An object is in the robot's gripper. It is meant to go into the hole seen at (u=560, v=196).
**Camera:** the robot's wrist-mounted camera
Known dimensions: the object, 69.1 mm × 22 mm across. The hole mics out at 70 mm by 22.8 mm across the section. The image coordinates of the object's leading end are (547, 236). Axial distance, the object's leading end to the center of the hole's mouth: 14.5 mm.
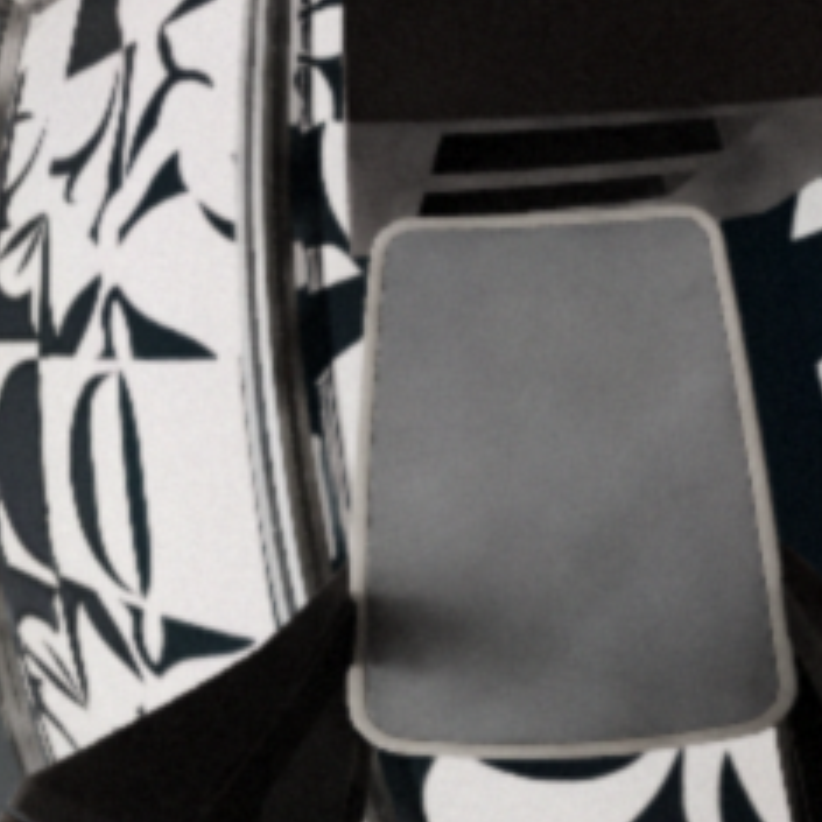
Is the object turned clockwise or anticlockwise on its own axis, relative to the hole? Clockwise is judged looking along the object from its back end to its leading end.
anticlockwise
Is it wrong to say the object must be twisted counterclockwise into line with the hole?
Yes
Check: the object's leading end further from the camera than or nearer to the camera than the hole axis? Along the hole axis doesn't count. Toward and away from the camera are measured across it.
nearer
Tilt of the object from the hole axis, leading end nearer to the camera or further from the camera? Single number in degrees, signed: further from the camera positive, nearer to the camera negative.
+15.2
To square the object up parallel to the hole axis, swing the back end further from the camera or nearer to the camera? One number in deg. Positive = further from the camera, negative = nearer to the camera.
+15.2
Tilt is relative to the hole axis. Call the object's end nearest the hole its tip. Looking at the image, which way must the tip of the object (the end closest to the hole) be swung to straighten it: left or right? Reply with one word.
left
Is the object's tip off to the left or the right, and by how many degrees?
The right, 6.1°
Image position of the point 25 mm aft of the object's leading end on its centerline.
(552, 347)
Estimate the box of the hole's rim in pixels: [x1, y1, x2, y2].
[416, 168, 703, 219]
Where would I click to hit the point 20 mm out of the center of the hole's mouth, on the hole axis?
(575, 274)
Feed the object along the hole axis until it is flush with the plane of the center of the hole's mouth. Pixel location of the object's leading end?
(536, 173)
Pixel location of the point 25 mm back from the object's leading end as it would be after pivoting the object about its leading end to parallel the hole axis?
(567, 351)
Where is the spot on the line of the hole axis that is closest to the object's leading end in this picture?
(571, 252)
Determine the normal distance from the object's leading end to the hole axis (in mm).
23.3
